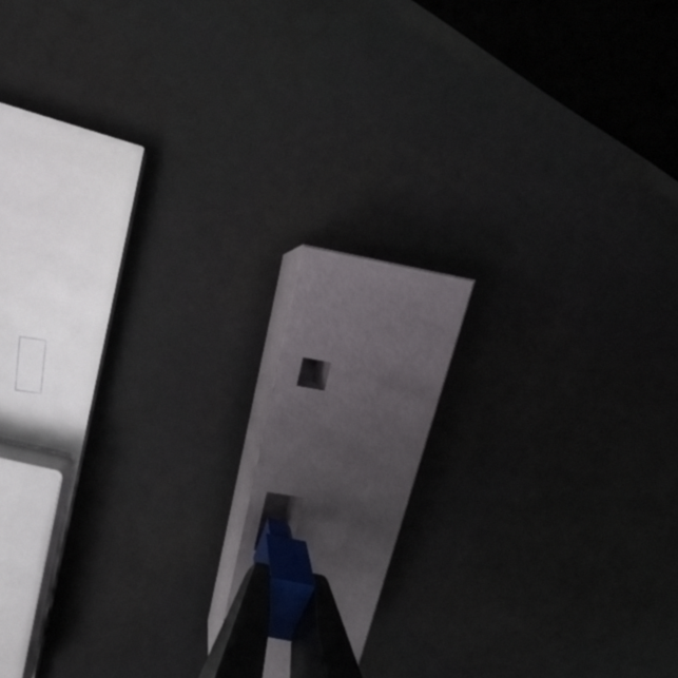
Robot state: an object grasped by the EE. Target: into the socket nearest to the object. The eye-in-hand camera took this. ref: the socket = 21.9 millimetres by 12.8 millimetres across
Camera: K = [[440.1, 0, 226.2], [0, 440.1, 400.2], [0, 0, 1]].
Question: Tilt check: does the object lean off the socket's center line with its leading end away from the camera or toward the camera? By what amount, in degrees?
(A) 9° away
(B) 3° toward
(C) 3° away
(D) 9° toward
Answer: D

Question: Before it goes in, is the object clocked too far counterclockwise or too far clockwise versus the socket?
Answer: clockwise

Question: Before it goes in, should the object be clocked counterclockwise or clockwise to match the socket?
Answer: counterclockwise

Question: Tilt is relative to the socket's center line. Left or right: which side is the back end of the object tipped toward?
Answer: Left
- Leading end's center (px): (272, 540)
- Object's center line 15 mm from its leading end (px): (277, 576)
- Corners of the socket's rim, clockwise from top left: (266, 491), (304, 497), (290, 555), (253, 550)
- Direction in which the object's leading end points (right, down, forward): [0.00, -0.41, 0.91]
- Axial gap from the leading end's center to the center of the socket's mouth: 8.3 mm
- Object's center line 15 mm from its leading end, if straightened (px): (280, 568)
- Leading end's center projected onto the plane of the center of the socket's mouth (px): (268, 527)
